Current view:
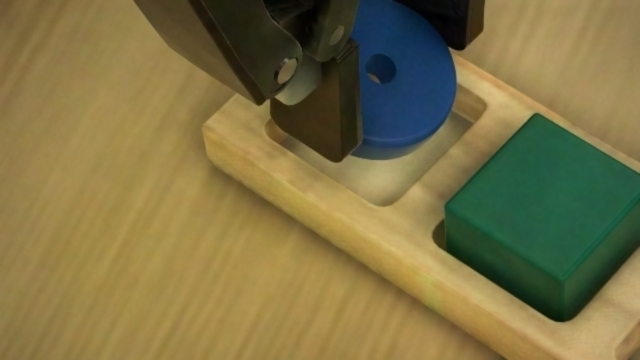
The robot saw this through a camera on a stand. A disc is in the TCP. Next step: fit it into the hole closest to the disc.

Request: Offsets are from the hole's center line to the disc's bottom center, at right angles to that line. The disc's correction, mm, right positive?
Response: 1 mm
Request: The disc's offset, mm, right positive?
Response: -1 mm
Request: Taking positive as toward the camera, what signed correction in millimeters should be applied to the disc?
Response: -1 mm
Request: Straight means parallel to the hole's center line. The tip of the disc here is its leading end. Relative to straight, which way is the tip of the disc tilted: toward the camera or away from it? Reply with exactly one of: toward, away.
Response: away
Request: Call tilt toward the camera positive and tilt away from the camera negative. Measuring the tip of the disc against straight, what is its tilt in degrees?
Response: -15°
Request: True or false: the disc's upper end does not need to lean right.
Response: true
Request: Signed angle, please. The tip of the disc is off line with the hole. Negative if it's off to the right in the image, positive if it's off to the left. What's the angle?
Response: 21°
